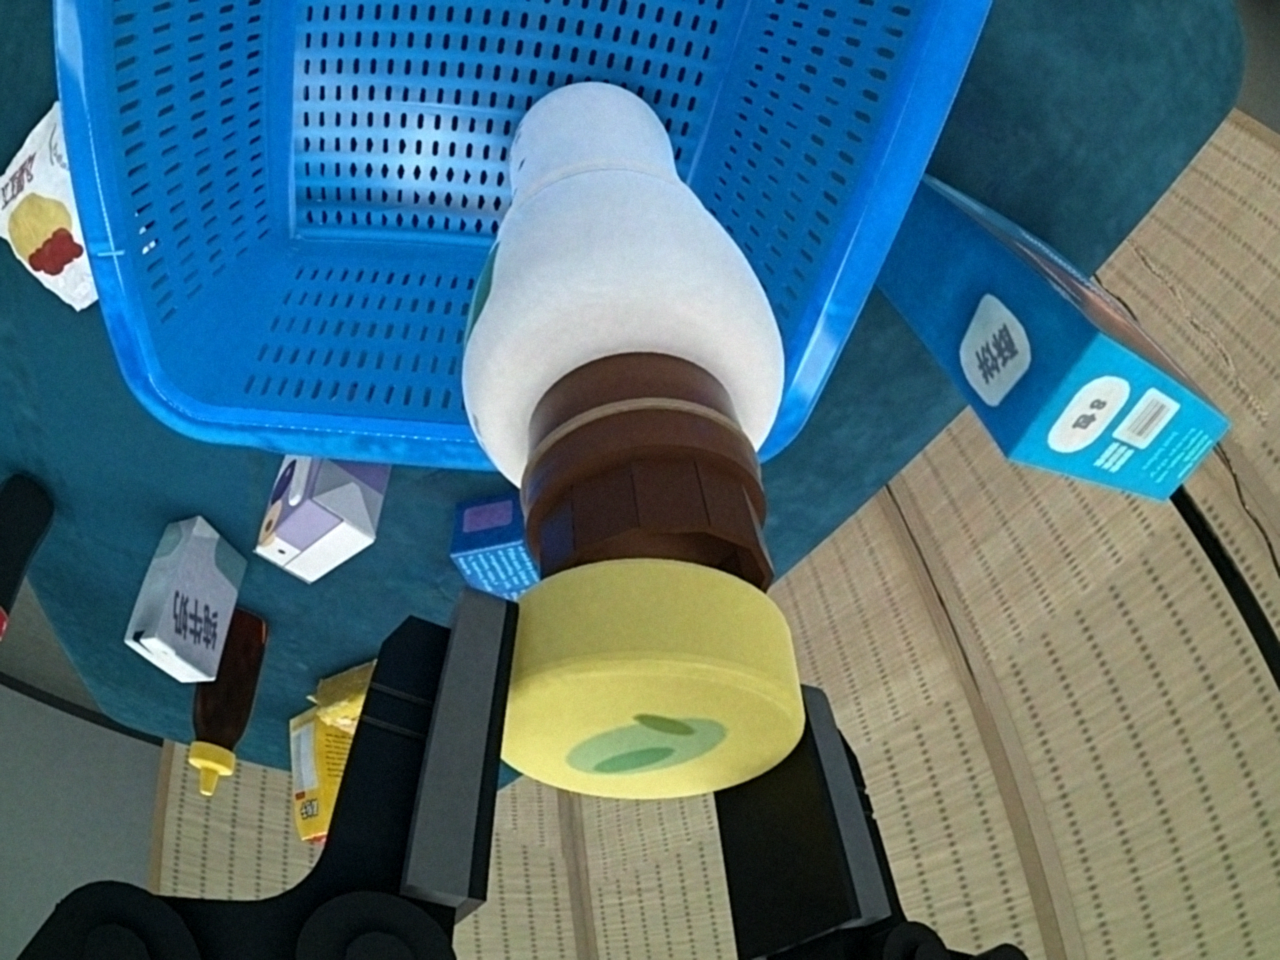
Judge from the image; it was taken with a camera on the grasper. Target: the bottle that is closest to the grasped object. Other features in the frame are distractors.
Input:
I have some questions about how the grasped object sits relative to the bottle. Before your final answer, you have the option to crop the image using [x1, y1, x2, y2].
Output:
[400, 420, 830, 850]
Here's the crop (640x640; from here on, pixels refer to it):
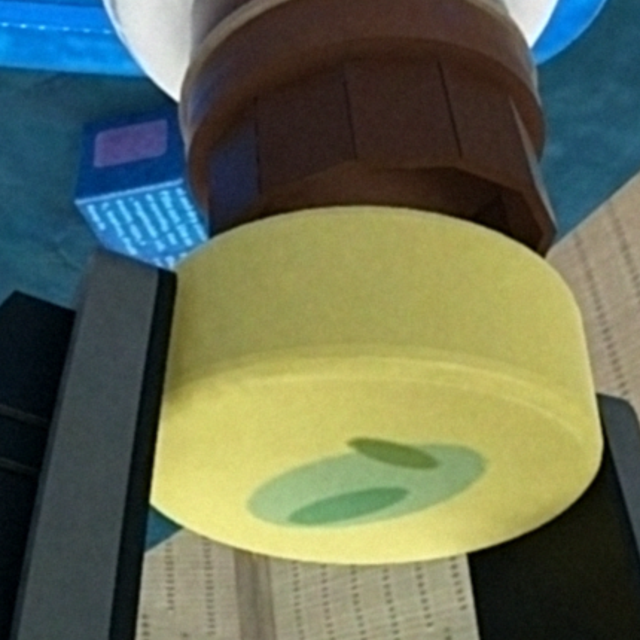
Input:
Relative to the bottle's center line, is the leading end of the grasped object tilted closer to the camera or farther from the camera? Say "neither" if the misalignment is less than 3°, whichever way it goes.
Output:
Farther
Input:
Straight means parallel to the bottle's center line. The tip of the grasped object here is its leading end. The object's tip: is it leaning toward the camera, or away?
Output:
away
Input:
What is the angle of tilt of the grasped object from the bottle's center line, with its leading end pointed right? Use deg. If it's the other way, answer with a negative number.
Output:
6
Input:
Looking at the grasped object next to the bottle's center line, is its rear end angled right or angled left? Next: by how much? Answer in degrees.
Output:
6° left
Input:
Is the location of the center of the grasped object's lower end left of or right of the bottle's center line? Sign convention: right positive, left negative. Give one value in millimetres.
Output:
-3.2
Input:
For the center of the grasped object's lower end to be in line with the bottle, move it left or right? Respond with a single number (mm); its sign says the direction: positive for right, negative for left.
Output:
3.2
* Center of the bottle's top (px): (384, 265)
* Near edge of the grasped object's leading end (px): (340, 197)
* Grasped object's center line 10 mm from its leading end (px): (361, 439)
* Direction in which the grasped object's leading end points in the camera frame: [0.00, -0.65, 0.76]
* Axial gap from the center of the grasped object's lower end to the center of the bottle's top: 8.3 mm
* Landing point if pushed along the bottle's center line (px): (351, 268)
